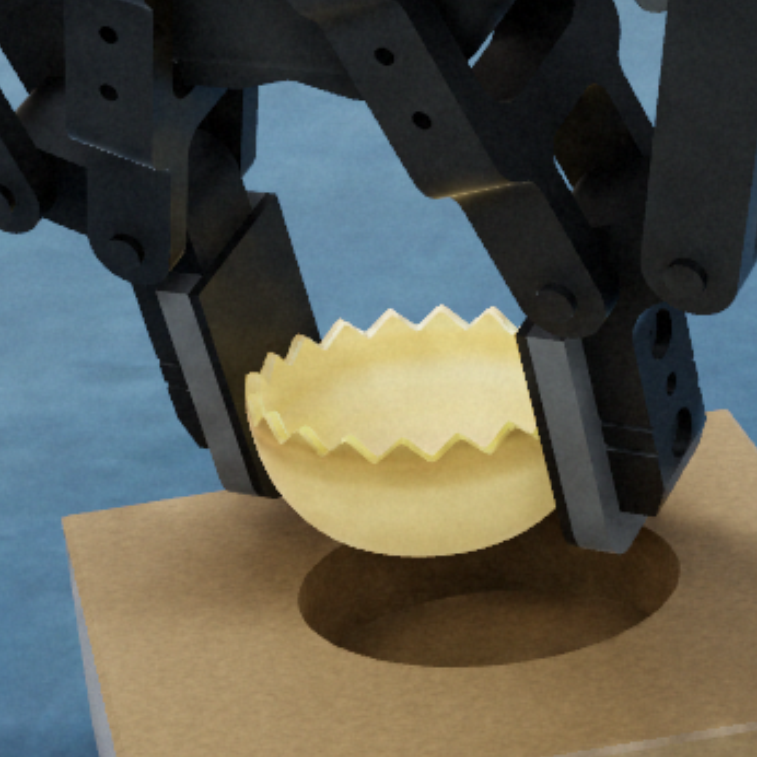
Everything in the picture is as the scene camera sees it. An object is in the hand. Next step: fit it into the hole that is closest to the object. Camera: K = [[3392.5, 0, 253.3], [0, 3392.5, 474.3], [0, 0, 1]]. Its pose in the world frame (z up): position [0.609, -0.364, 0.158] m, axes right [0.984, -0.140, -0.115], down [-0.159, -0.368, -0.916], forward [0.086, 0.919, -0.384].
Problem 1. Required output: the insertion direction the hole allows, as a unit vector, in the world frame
[0.00, 0.00, -1.00]
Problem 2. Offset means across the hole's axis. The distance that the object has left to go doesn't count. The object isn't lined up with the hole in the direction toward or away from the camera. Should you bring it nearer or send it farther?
Nearer
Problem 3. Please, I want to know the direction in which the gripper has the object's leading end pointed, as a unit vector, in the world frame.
[-0.02, 0.02, -1.00]
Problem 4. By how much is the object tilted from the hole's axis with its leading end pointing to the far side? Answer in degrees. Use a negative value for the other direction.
1.0
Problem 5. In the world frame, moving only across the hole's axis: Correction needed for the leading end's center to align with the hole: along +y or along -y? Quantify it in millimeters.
-y, 15.7 mm
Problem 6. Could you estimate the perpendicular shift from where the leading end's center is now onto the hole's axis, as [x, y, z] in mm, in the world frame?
[3.8, -15.7, 0.0]
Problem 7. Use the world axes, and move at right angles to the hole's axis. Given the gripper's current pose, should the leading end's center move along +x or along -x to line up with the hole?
+x
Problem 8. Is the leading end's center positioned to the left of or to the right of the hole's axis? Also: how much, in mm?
Left, 6.2 mm
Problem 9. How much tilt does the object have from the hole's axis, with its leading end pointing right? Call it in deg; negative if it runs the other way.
-1.5
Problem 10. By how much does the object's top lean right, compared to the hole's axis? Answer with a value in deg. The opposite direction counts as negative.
1.5
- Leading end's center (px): x=434, y=519
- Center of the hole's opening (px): x=487, y=581
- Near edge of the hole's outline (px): x=497, y=665
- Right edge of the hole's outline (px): x=679, y=562
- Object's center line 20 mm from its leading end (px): x=423, y=380
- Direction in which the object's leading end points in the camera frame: [0.09, 0.91, 0.40]
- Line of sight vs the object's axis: 65.3 deg
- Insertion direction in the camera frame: [0.11, 0.92, 0.38]
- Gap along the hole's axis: 2.9 mm
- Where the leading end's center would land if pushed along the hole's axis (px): x=436, y=538
